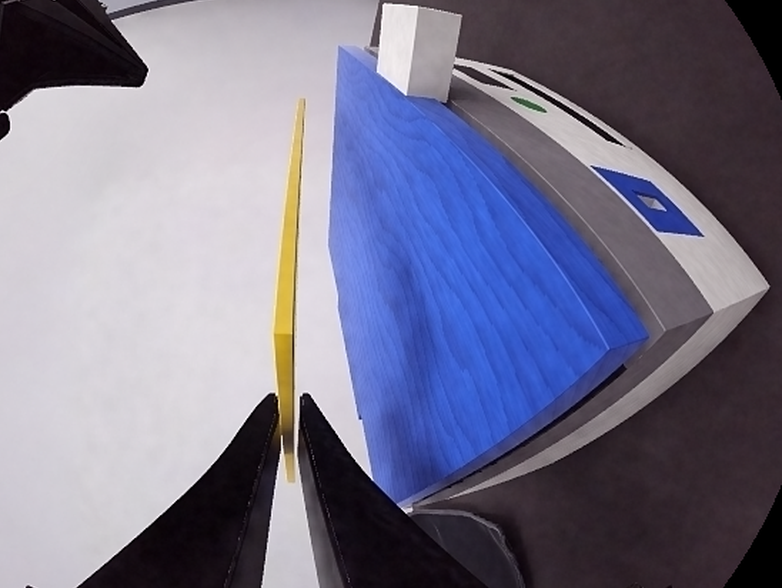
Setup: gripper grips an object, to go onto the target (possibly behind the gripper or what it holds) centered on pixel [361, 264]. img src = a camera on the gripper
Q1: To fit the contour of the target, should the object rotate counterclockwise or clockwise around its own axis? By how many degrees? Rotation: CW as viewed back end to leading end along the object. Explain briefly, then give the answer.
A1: Across its leading end, its midline runs from (295, 347) to (301, 149)
Matched to the target, that would run from (295, 344) to (301, 151)
So it's rolled about 2° counterclockwise
Answer: 2 degrees clockwise

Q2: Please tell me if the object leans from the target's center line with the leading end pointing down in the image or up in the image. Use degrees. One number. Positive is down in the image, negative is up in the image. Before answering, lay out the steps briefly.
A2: Leading end at (297, 272)
10 mm back along its center line: (272, 272)
If it were straight, that would be at (272, 274)
The difference has a component of 2.3 px up in the image
At about 2.49 px/mm, that's 2.3 / 2.49 = 0.9 mm
Its back end leans asin(0.9 / 10) = 5° that way, so its leading end points down in the image
Answer: 5

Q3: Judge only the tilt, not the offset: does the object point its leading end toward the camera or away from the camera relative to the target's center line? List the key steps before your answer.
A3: If it were straight, the object would be seen about 88° from end-on
It's seen about 90° from end-on
Its back end leans 90 - 88 = 2° away from the camera, so its leading end points toward the camera
Answer: toward

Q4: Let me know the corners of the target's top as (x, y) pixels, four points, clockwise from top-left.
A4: (337, 43), (613, 350), (375, 515), (327, 254)

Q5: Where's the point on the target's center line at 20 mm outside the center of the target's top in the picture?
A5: (313, 267)

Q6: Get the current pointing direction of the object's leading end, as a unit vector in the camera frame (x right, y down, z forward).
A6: [1.00, 0.03, 0.08]

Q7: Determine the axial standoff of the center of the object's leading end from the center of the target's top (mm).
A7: 26.8

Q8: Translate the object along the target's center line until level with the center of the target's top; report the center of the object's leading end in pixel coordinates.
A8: (362, 268)
